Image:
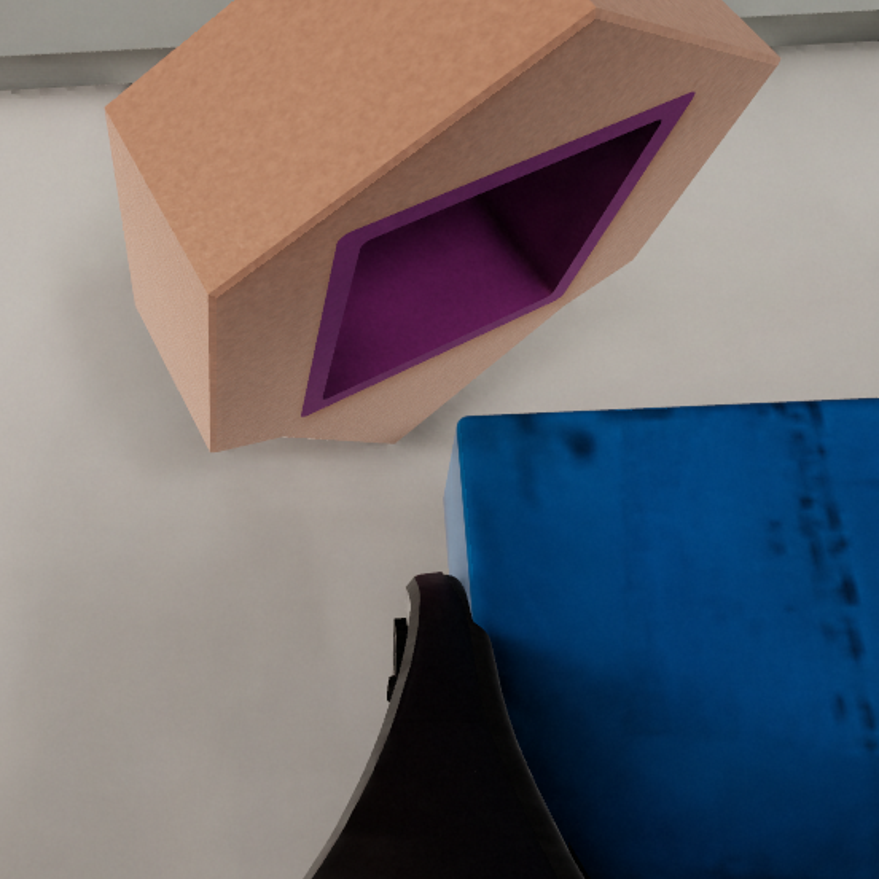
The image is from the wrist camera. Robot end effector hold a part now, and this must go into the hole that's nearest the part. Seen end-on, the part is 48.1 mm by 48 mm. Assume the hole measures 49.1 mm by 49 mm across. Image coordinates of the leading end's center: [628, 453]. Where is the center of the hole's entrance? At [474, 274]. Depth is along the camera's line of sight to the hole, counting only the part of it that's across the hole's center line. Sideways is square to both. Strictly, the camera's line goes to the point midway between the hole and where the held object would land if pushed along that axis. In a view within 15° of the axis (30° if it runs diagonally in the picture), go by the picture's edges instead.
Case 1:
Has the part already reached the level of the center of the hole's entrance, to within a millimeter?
no

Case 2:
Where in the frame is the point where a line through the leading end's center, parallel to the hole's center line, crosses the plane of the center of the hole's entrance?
[484, 254]

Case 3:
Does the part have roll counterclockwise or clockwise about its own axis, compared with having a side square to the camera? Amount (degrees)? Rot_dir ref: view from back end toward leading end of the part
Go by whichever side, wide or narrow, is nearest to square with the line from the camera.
14° clockwise

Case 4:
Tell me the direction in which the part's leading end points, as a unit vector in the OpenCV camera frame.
[-0.01, -0.93, 0.36]

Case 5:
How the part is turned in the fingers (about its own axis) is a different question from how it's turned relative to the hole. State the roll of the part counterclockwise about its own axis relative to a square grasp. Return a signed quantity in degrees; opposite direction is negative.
+6

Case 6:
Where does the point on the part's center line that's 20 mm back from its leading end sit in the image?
[652, 607]

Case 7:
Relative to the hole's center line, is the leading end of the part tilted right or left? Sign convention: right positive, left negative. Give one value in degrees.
+26

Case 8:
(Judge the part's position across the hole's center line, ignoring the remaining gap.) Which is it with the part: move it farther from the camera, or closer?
Move it farther from the camera, 4.9 mm.

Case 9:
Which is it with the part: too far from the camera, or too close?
Too close to the camera, 4.9 mm.

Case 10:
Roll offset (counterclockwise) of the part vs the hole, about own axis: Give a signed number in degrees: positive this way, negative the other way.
+13

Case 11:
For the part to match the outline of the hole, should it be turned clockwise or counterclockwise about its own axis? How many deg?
13° clockwise
